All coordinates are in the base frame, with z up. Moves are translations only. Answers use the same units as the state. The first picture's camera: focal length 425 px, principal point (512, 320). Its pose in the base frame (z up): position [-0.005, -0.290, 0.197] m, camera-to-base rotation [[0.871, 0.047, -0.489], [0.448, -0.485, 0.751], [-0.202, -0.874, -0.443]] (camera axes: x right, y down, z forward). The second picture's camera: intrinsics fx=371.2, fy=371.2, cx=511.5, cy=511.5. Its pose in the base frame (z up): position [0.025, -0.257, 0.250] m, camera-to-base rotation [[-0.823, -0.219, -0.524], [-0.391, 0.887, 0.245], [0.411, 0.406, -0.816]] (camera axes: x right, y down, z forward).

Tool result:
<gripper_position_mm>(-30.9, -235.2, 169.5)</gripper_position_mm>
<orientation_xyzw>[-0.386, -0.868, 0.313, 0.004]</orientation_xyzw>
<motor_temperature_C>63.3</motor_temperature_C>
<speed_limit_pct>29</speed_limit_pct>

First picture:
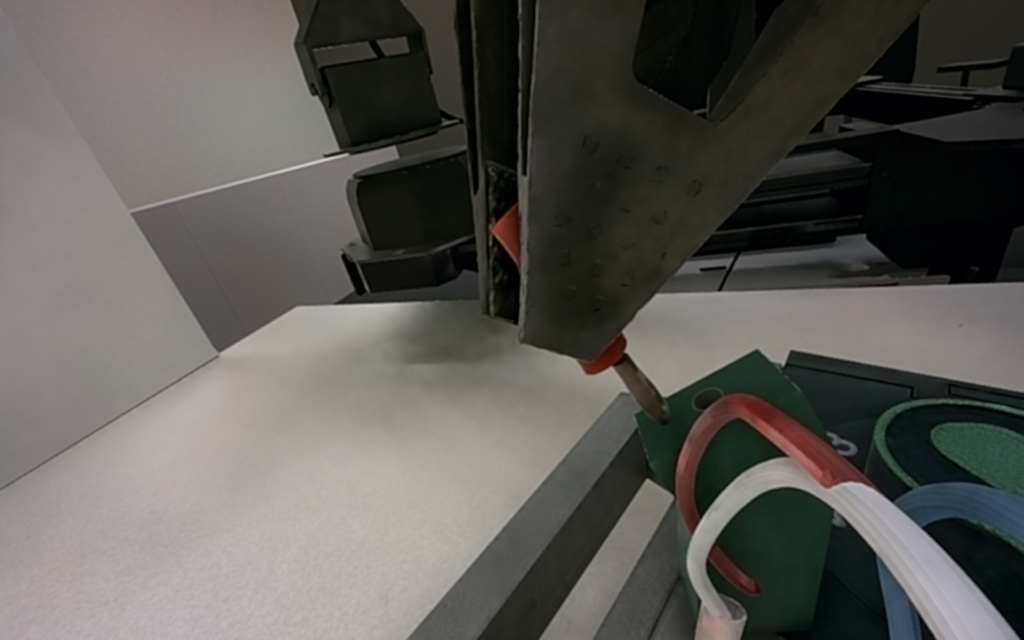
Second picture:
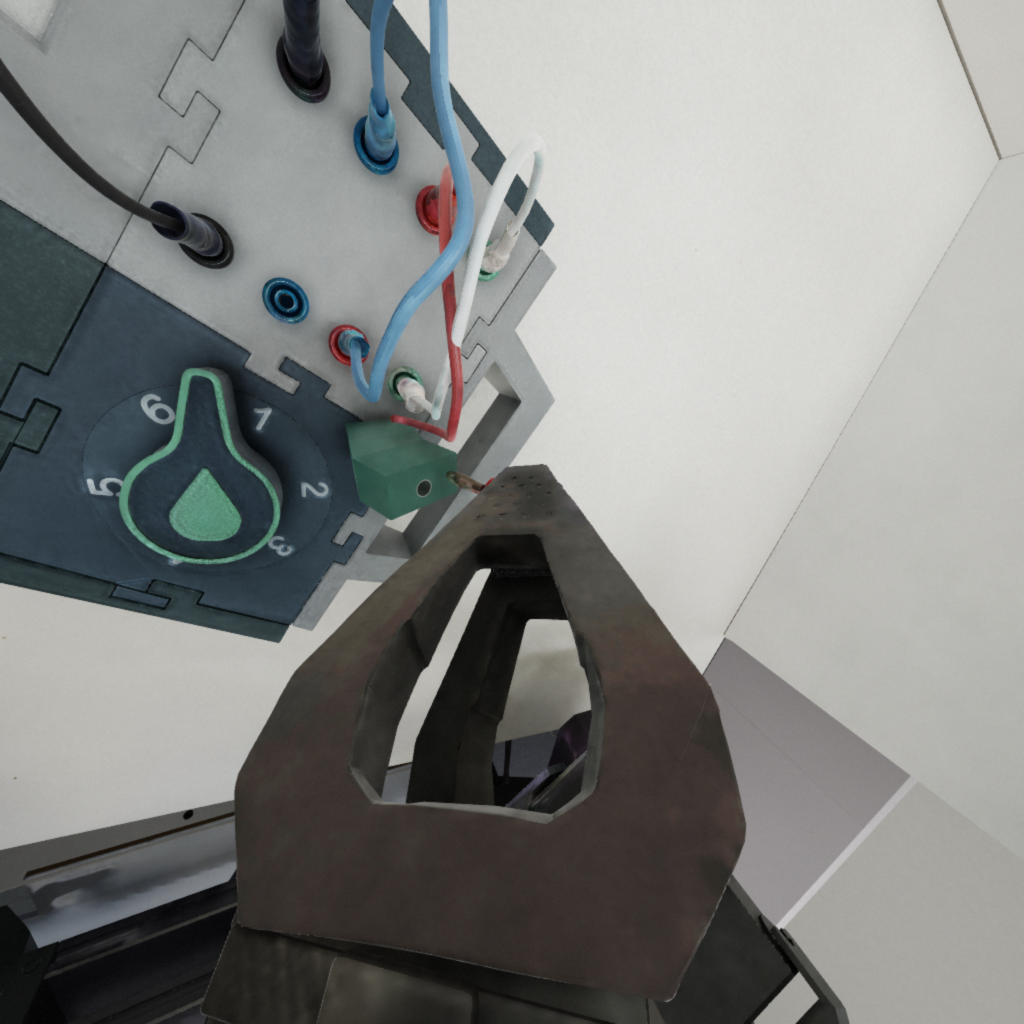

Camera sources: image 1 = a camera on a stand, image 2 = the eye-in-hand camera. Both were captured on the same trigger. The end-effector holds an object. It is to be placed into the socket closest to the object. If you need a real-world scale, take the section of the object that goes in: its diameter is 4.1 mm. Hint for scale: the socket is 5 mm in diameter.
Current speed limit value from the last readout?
29%
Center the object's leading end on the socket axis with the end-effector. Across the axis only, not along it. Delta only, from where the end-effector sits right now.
(5.1, 5.7, 3.1)
